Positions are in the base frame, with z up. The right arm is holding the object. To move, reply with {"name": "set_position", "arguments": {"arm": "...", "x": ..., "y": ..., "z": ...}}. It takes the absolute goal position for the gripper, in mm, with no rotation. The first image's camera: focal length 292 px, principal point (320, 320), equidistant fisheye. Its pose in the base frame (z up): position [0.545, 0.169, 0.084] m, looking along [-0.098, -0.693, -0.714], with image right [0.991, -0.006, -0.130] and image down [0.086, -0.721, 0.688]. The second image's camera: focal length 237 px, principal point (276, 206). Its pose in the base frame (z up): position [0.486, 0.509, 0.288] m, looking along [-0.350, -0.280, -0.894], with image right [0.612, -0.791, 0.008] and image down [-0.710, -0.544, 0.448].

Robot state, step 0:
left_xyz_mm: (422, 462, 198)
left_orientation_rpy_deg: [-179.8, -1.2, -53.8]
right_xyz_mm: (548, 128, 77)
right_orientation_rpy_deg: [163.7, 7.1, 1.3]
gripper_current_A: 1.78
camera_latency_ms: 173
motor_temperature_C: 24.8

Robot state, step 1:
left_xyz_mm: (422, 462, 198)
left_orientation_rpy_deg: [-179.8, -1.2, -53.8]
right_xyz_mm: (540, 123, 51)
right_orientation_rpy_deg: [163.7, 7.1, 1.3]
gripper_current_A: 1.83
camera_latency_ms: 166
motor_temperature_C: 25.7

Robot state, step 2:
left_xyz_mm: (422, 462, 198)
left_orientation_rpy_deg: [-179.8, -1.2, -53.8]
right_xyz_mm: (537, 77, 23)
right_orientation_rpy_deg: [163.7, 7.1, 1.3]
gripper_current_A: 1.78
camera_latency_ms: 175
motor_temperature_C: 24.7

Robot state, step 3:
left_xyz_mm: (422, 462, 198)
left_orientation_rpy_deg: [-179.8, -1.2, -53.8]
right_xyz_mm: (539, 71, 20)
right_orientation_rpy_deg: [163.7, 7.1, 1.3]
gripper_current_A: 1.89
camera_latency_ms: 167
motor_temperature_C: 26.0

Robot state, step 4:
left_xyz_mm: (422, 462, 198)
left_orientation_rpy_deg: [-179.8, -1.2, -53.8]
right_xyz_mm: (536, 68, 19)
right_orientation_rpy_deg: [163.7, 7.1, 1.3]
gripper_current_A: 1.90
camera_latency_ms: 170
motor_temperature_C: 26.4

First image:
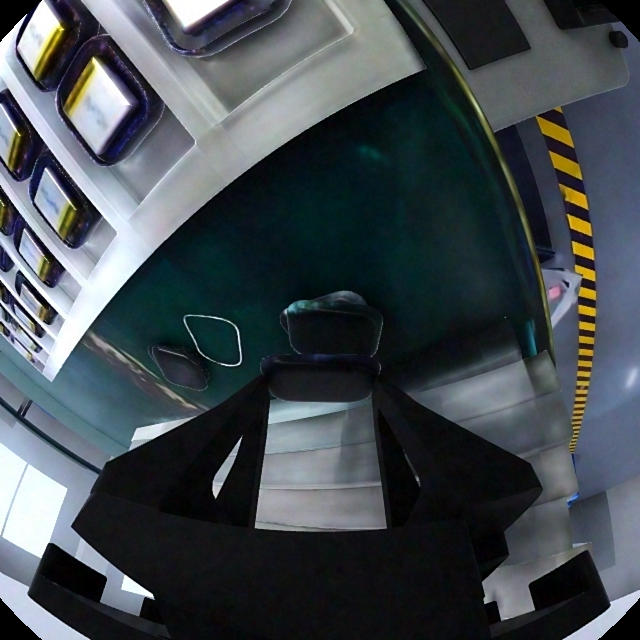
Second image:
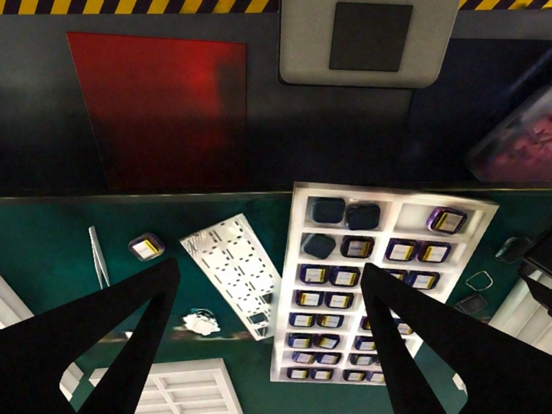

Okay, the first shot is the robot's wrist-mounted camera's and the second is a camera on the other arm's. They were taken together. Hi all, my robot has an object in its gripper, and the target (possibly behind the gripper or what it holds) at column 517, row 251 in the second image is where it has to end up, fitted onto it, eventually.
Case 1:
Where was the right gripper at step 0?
(548, 128, 77)

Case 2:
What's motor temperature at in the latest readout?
26.4 C
